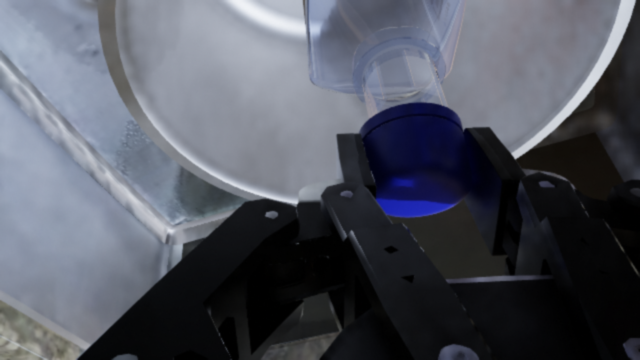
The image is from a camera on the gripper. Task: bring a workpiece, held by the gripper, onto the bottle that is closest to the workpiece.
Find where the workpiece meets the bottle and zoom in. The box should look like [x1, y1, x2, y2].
[330, 40, 520, 230]
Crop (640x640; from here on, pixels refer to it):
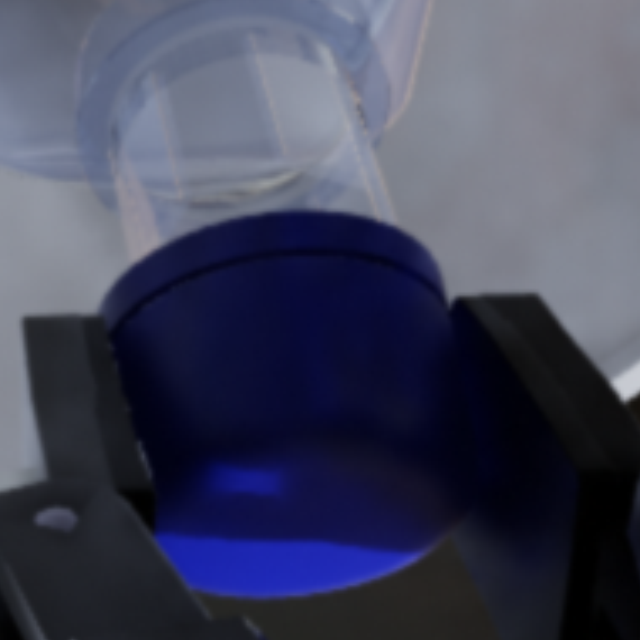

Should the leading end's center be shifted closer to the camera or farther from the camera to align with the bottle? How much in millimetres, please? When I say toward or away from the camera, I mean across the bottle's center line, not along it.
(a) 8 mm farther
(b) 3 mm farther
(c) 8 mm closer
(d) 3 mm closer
b

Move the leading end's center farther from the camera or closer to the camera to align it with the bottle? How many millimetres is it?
3 mm farther

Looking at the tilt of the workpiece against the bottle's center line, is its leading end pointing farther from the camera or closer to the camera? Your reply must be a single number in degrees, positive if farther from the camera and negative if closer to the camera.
-9

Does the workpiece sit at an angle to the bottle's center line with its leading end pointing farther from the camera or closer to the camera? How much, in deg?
9° closer

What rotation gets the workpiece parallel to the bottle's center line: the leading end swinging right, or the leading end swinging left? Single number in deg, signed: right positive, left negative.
-4

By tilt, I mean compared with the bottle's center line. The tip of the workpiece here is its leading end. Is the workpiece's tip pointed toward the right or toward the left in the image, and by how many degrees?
Toward the right, 4°

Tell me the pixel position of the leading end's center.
[267, 317]

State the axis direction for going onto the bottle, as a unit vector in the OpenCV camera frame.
[-0.08, -0.76, 0.64]

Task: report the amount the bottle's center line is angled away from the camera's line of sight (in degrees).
46

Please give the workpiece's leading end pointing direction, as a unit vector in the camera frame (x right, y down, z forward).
[-0.06, -0.86, 0.50]

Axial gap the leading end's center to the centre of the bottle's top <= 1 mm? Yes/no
No

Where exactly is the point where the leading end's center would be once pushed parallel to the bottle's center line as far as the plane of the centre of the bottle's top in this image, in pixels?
[248, 245]

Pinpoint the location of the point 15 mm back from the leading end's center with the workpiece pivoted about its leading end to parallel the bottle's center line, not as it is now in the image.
[299, 441]
